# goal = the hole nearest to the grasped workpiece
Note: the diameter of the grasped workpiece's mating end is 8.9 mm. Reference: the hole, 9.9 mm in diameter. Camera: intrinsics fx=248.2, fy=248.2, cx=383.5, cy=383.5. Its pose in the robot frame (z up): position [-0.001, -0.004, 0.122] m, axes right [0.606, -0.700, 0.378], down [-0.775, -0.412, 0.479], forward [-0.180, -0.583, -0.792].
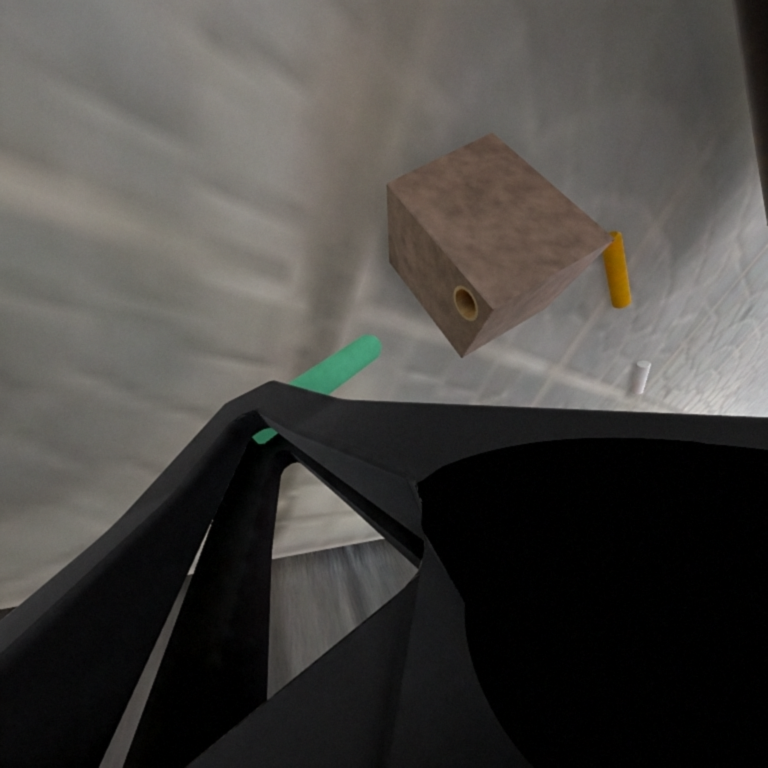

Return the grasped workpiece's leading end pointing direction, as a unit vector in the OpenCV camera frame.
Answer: [0.71, -0.57, 0.40]
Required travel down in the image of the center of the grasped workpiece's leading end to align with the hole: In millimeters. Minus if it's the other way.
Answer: +3
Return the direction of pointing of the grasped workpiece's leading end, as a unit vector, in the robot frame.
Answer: [0.80, -0.50, -0.33]
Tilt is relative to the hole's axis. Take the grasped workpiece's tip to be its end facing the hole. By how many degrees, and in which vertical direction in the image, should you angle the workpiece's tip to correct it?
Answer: 5° down
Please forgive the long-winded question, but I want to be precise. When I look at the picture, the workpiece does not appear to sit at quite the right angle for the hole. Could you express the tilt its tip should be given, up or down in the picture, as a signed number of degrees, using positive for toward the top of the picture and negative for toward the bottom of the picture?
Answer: -5°
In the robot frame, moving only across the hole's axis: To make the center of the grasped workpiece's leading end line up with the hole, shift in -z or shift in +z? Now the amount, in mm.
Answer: +z, 6 mm
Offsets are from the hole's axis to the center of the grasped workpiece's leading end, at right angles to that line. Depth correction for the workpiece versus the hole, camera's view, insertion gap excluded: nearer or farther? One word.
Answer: nearer
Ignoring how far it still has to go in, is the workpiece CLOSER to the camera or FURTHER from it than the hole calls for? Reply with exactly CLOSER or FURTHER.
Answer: FURTHER
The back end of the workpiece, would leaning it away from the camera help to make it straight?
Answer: Yes
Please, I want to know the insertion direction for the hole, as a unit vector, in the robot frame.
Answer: [0.89, -0.46, 0.00]
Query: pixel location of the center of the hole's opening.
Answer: (465,303)
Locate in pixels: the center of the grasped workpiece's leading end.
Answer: (376,342)
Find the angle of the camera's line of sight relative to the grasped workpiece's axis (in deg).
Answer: 62 deg
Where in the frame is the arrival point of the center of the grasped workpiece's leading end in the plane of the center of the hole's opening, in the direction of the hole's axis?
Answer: (454,299)
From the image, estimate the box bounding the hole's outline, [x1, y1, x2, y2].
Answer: [455, 289, 475, 317]
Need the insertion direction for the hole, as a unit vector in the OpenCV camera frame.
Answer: [0.86, -0.50, 0.11]
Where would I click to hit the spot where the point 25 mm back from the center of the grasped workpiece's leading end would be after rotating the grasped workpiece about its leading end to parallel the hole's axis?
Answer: (307,380)
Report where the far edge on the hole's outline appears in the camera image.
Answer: (458,307)
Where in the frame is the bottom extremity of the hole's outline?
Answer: (471,317)
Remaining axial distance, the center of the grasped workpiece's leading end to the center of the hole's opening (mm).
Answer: 31 mm
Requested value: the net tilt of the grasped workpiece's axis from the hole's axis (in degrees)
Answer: 20 deg
